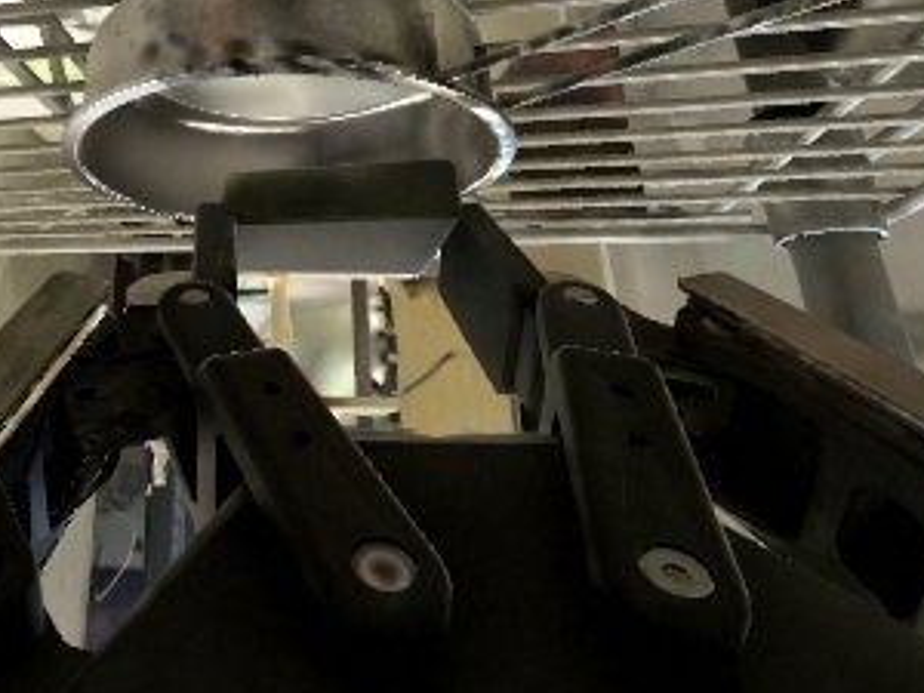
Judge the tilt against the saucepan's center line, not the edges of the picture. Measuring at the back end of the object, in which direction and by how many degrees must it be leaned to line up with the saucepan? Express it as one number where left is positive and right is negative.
+3°
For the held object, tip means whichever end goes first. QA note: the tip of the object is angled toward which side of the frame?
Left
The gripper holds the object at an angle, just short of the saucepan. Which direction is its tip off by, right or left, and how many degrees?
Left, 3 degrees
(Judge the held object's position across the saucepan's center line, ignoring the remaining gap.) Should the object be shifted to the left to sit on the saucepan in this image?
Yes
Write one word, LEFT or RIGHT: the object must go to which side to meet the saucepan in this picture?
LEFT
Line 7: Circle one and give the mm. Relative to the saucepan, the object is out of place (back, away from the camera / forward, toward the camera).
Back, away from the camera, 4.7 mm
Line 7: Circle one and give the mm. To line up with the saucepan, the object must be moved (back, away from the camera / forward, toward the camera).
Forward, toward the camera, 4.7 mm
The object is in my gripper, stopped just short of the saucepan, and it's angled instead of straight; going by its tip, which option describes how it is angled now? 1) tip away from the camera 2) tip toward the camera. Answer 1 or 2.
1
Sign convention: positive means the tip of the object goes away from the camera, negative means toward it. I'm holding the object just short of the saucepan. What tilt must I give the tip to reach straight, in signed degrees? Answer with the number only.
-6
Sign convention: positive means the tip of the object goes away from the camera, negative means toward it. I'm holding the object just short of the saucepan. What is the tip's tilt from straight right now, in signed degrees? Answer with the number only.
6
